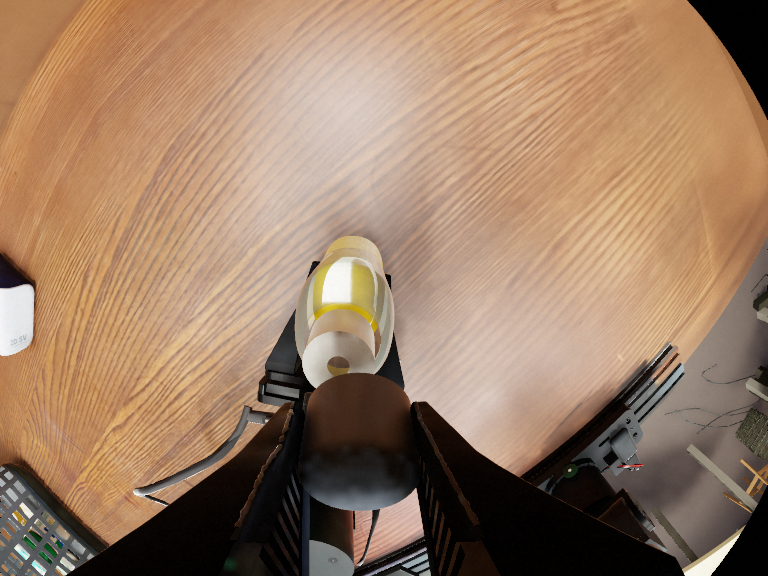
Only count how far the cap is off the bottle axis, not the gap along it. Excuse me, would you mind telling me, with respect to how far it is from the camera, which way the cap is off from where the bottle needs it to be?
Too far from the camera

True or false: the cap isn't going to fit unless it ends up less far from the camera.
True

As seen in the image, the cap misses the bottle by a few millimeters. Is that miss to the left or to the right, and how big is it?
To the right, 8.1 mm

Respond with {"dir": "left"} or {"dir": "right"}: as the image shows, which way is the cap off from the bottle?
{"dir": "right"}

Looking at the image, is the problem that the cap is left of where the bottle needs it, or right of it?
It's right of it.

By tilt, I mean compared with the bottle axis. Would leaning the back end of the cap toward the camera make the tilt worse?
No

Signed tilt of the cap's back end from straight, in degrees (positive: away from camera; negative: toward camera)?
+8°

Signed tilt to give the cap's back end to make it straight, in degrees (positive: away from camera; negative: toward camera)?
-8°
